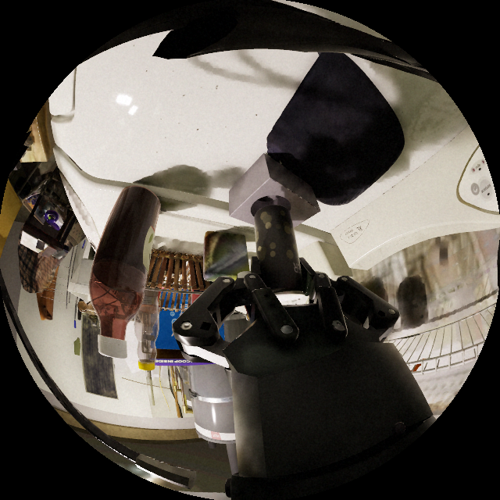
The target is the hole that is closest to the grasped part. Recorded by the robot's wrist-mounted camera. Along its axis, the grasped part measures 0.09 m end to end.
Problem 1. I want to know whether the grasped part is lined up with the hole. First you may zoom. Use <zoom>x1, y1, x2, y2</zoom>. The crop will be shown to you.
<zoom>210, 160, 360, 310</zoom>
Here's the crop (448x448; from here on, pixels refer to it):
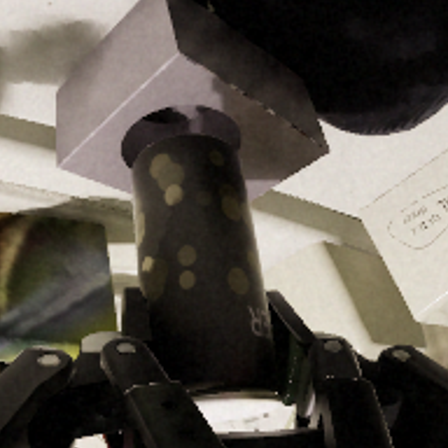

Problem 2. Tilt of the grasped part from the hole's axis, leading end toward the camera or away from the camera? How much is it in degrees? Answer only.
toward, 1 deg

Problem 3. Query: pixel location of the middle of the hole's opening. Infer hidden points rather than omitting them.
(181, 147)

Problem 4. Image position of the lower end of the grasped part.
(185, 165)

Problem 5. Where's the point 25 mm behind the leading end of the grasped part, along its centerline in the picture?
(194, 224)

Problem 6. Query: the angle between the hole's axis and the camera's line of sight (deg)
52 deg

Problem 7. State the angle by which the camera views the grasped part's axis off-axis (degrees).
55 deg

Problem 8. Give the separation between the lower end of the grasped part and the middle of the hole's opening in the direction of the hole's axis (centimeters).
0.71 cm

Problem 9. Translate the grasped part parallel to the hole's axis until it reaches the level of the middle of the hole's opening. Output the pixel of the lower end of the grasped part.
(182, 150)

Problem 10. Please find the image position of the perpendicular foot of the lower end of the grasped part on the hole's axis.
(184, 162)

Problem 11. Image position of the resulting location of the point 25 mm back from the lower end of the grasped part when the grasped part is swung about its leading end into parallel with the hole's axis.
(195, 223)

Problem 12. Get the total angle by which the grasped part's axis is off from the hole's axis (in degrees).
1 deg
